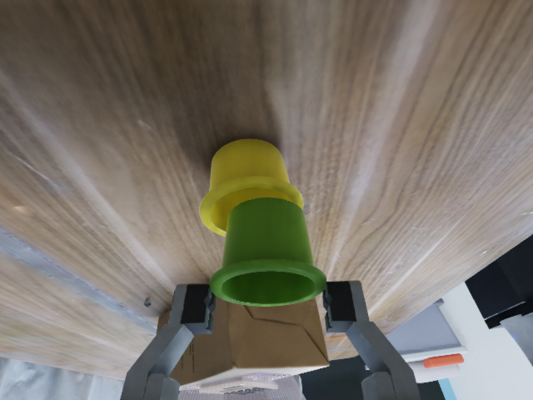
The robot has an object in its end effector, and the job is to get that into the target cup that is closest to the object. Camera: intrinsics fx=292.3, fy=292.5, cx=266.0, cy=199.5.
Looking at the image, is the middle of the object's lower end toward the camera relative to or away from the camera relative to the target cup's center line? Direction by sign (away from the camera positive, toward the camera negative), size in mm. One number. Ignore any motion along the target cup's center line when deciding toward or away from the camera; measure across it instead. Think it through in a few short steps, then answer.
Leading end at (266, 219), target cup at (252, 214)
Gap along the axis ≈ 5.6 mm
Pushed straight in, it lands at (265, 210)
Its miss has a component of 2.9 px toward the camera
Scale that way ≈ 1.05 px/mm
Offset = 2.9 / 1.05 = 2.8 mm
Final answer: -2.8
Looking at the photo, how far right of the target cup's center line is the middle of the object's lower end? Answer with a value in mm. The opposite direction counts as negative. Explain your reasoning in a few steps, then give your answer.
Leading end at (266, 219), target cup at (252, 214)
Gap along the axis ≈ 5.6 mm
Pushed straight in, it lands at (265, 210)
Its miss has a component of 13.3 px right
Scale that way ≈ 1.9 px/mm
Offset = 13.3 / 1.9 = 7.0 mm
Final answer: +7.0
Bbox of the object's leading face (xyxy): [228, 196, 305, 238]
